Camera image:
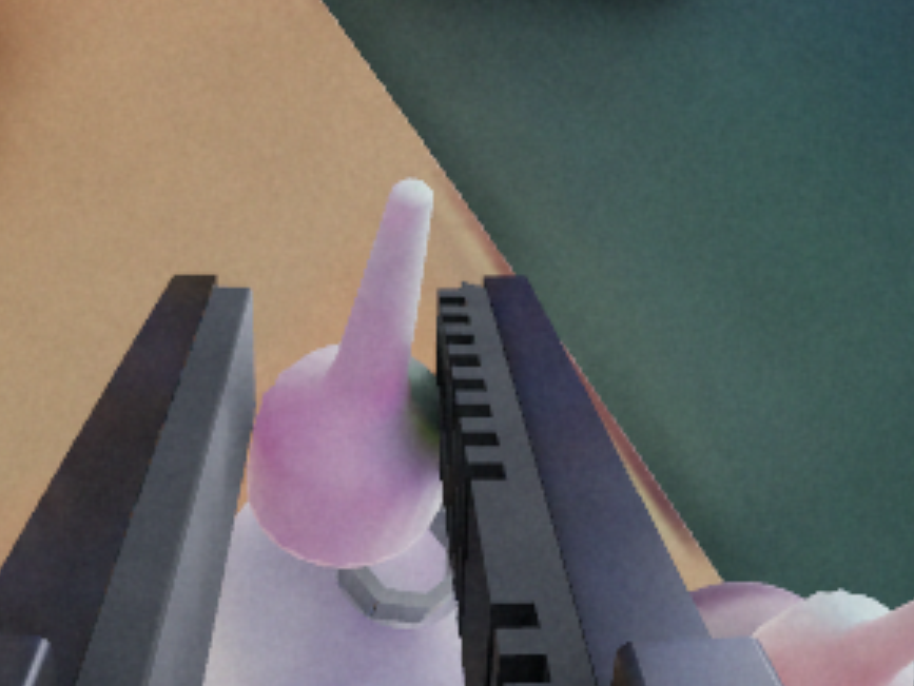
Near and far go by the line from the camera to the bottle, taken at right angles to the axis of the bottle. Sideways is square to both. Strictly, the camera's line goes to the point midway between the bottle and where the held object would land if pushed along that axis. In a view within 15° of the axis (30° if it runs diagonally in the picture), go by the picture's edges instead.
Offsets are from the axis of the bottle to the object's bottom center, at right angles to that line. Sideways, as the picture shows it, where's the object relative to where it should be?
Too far left

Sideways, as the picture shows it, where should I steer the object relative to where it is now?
Further right

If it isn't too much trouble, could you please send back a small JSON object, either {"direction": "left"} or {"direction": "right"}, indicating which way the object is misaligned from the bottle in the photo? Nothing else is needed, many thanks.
{"direction": "left"}

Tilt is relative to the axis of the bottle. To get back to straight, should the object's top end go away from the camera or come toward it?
Toward
